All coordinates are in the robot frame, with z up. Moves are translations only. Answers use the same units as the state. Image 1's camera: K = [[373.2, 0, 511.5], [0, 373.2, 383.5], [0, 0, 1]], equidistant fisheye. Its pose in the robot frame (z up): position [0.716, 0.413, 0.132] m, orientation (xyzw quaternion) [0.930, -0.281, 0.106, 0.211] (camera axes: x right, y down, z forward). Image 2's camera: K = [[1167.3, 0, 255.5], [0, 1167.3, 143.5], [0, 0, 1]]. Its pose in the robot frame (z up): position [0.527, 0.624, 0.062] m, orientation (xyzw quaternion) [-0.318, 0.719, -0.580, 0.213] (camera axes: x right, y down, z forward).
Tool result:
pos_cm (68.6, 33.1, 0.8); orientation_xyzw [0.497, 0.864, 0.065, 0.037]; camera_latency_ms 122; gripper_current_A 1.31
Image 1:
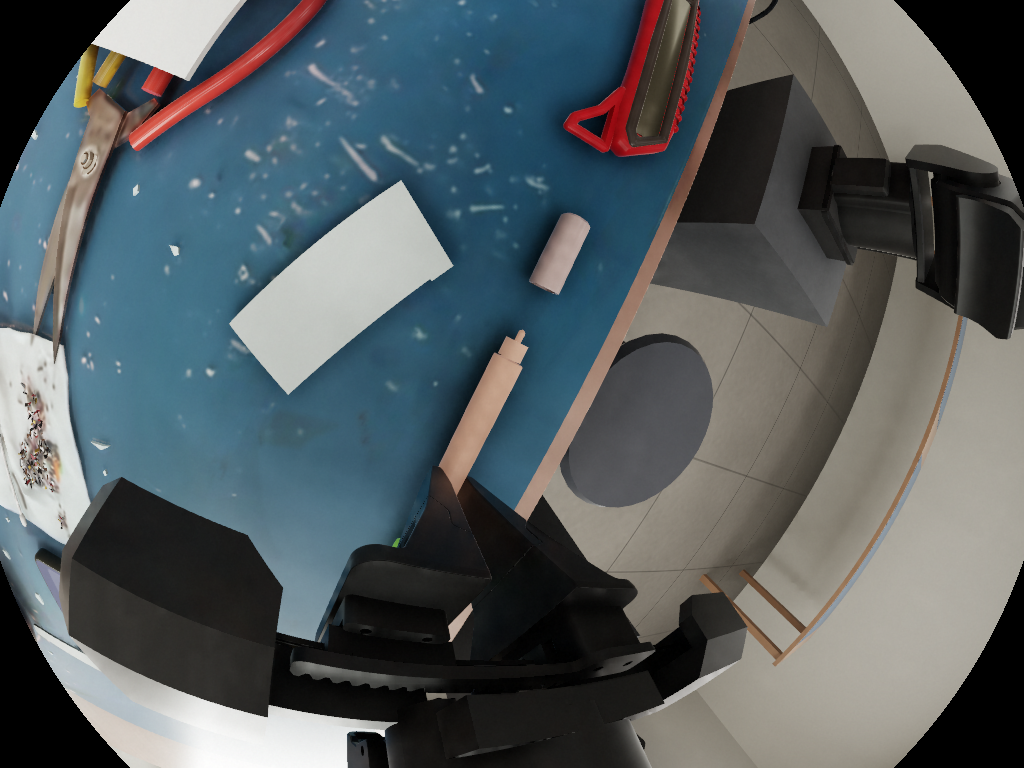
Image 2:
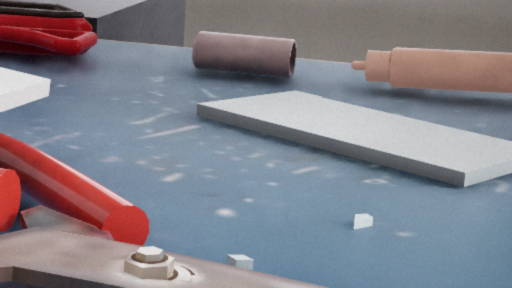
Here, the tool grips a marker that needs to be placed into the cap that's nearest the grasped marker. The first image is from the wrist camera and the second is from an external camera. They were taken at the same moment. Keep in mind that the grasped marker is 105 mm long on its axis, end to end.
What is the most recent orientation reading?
[0.497, 0.864, 0.065, 0.037]
